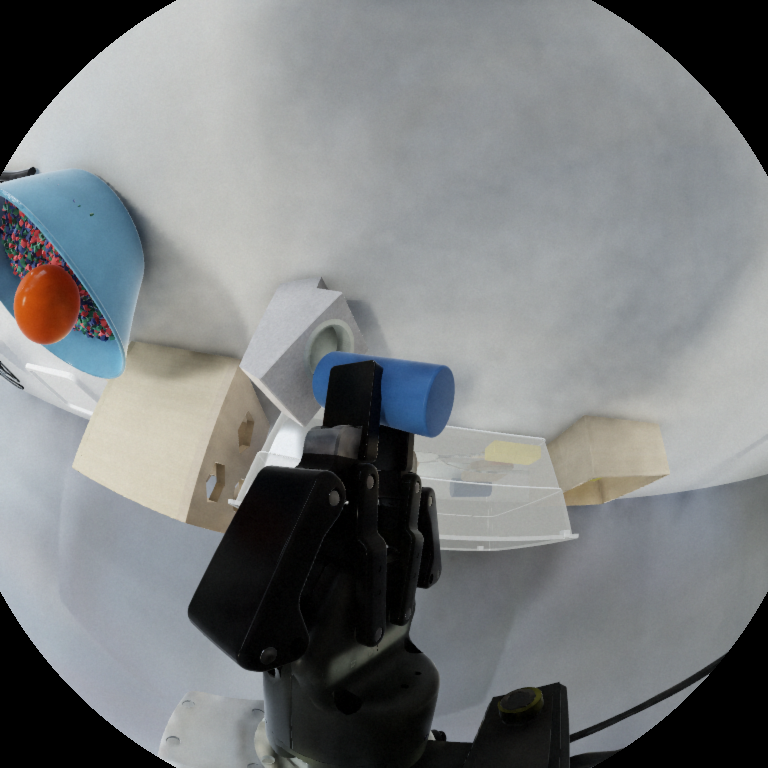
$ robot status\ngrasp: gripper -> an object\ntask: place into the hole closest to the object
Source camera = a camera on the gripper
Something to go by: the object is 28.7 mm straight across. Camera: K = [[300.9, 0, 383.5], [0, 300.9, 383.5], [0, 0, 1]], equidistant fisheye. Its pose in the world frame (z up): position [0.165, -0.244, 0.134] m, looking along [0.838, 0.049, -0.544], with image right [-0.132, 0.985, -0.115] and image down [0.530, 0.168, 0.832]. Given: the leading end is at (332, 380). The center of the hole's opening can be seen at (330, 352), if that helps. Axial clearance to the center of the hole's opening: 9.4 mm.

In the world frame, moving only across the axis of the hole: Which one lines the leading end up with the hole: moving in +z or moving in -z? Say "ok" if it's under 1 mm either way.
-z

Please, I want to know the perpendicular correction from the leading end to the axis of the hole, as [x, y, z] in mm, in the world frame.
[-6.0, 3.1, -10.3]

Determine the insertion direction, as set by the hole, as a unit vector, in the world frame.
[0.39, -0.79, -0.47]

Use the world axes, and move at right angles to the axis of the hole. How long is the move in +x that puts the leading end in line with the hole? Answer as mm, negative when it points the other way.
-6

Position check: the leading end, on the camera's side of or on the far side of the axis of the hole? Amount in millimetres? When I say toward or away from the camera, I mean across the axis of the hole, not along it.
camera's side, 1 mm

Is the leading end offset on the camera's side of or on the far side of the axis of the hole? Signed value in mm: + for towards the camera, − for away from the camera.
1

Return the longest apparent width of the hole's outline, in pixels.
57 px

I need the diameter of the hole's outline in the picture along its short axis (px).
40 px

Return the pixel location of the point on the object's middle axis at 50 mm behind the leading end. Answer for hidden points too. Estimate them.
(424, 398)

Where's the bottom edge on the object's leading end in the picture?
(325, 408)

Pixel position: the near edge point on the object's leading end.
(312, 372)

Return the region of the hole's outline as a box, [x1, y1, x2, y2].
[308, 324, 350, 379]

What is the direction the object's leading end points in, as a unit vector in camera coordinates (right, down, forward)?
[-0.82, -0.15, 0.55]

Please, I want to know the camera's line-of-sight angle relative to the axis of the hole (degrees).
45 deg

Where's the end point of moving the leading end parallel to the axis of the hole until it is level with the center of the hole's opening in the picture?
(320, 374)

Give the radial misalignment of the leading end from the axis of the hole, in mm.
12 mm
